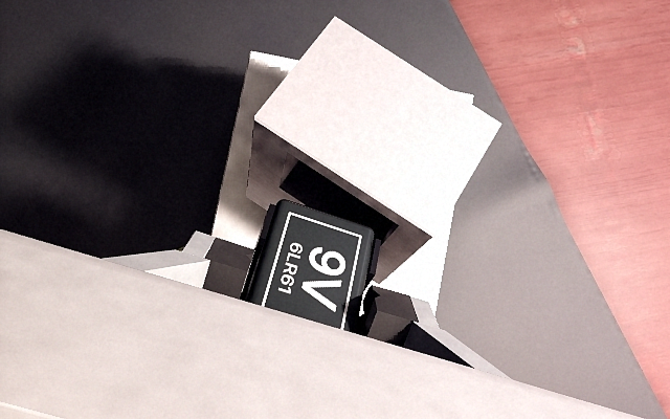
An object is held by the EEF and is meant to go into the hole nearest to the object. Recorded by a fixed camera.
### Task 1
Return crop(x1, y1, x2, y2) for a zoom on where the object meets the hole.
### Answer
crop(210, 50, 490, 330)
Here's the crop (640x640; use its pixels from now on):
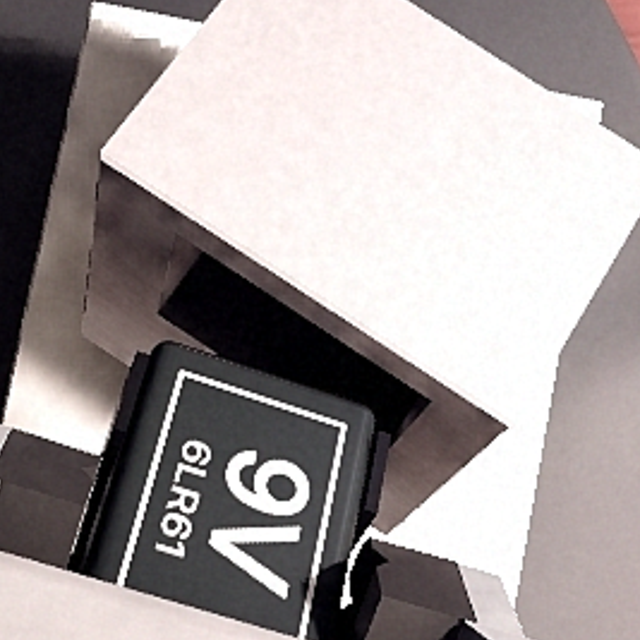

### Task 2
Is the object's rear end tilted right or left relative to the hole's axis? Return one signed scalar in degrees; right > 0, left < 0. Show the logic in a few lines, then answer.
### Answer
Leading end at [249, 406]
20 mm back along its center line: [211, 558]
If it were straight, that would be at [152, 548]
The difference has a component of 53.3 px right
At about 9.27 px/mm, that's 53.3 / 9.27 = 5.7 mm
Its rear end leans asin(5.7 / 20) = 17° that way, so its leading end points left
So: +17

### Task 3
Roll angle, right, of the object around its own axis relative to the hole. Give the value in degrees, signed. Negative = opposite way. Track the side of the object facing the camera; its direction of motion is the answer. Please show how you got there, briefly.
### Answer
Across its leading end, its midline runs from [130, 367] to [367, 445]
Matched to the hole, that would run from [129, 368] to [367, 444]
So it's rolled about 1° right
So: +1

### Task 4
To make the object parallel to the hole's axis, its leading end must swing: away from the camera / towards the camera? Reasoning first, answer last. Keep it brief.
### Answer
If it were straight, the object would be seen about 71° from end-on
It's seen about 56° from end-on
Its rear end leans 71 - 56 = 15° towards the camera, so its leading end points away from the camera
So: towards

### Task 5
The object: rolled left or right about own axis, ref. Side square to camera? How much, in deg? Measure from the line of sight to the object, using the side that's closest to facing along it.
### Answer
right, 7°
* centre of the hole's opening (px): [284, 354]
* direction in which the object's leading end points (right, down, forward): [0.19, -0.79, 0.58]
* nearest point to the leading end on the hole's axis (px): [248, 405]
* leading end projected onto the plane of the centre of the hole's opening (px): [285, 355]
